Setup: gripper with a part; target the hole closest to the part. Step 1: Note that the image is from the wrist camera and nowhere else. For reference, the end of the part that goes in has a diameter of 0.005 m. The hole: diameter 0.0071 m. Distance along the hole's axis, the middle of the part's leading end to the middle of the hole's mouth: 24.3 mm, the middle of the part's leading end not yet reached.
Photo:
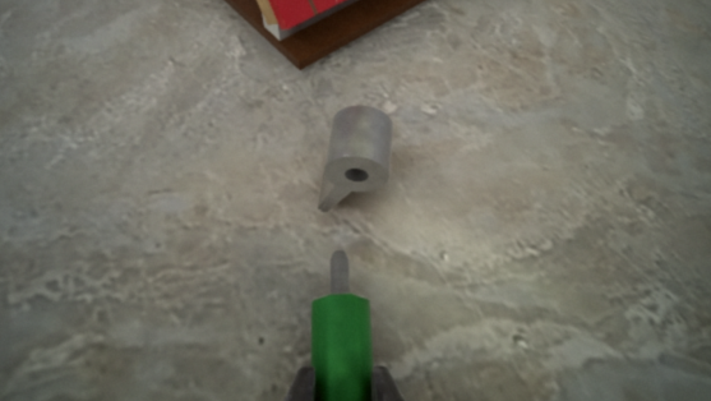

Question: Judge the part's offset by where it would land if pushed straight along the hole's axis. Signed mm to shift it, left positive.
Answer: -2 mm

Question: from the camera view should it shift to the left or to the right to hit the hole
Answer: to the right

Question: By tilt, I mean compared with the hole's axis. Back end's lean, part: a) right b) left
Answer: a

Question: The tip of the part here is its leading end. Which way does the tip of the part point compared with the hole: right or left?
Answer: Left
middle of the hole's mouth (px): (356, 175)
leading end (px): (339, 251)
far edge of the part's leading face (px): (338, 255)
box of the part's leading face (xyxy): [331, 248, 347, 255]
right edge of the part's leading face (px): (347, 251)
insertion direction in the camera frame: [0.12, -0.84, 0.53]
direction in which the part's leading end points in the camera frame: [-0.03, -0.85, 0.53]
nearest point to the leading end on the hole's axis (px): (347, 252)
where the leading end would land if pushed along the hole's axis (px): (349, 175)
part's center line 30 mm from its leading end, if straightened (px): (323, 374)
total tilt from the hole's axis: 8°
